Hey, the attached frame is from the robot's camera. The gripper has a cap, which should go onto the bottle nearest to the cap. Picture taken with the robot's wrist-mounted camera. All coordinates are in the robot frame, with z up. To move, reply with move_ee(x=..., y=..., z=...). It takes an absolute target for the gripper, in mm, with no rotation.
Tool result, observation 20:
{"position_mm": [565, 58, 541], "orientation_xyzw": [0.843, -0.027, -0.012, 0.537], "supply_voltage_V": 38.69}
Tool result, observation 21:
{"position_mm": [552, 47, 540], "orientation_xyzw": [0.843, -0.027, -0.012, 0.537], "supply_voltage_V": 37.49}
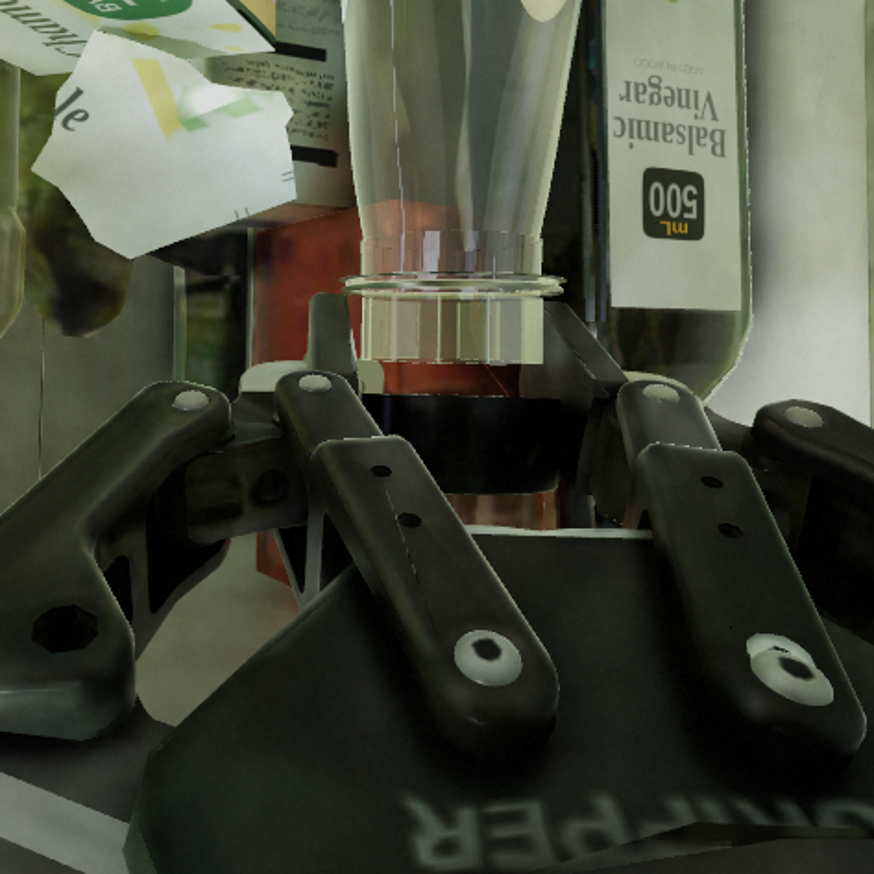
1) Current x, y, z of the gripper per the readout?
[552, 47, 540]

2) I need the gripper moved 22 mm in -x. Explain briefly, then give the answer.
Now at [552, 47, 540]
Move by [-22, 0, 0]
x: 552 - 22 = 530
y: 47 + 0 = 47
z: 540 + 0 = 540
=> move_ee(x=530, y=47, z=540)
